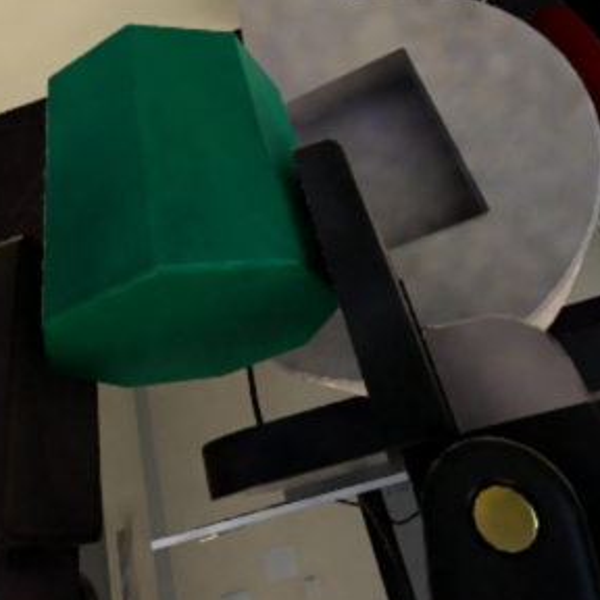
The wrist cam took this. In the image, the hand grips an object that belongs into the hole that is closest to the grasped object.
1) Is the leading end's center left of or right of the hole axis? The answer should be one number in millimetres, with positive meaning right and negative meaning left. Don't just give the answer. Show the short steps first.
Leading end at (240, 252), hole at (350, 161)
Gap along the axis ≈ 17.9 mm
Pushed straight in, it lands at (276, 277)
Its miss has a component of 82.0 px left
Scale that way ≈ 4.65 px/mm
Offset = 82.0 / 4.65 = 17.6 mm
Final answer: -17.6
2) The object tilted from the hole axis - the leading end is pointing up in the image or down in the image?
Down
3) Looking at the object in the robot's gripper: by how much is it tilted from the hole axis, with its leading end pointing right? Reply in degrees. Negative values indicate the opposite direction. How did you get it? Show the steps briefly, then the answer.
Leading end at (240, 252)
30 mm back along its center line: (130, 179)
If it were straight, that would be at (148, 186)
The difference has a component of 19.8 px left
At about 6.35 px/mm, that's 19.8 / 6.35 = 3.1 mm
Its back end leans asin(3.1 / 30) = 6° that way, so its leading end points right
Final answer: +6
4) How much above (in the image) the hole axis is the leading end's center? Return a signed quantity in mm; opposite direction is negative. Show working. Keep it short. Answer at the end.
Leading end at (240, 252), hole at (350, 161)
Gap along the axis ≈ 17.9 mm
Pushed straight in, it lands at (276, 277)
Its miss has a component of 103.3 px down in the image
Scale that way ≈ 4.44 px/mm
Offset = 103.3 / 4.44 = 23.3 mm
Final answer: -23.3
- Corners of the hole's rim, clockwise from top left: (244, 122), (403, 46), (491, 211), (292, 286)
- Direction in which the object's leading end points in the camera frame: [0.51, 0.42, 0.75]
